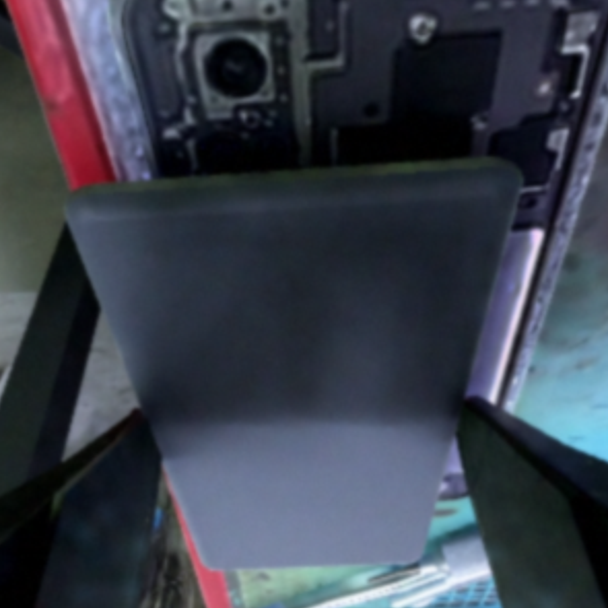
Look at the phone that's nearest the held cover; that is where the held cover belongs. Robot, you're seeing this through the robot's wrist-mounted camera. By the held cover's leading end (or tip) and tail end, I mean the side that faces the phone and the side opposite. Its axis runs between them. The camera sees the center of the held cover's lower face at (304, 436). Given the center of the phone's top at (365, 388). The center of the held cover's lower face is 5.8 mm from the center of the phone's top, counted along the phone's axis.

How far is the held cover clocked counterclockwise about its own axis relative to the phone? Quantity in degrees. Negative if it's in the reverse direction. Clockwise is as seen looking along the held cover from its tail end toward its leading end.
-1
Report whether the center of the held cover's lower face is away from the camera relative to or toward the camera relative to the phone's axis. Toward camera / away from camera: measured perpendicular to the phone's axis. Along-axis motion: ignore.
away
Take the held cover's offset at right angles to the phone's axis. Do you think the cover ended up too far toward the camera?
No
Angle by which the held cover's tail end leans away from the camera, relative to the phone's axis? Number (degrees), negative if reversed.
+1
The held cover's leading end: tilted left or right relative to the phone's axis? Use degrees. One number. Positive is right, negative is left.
+1
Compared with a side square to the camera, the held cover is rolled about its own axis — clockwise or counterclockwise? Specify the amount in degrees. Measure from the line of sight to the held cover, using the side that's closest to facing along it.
0 degrees
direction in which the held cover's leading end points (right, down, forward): [-0.02, -0.71, 0.71]
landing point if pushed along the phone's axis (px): (302, 416)
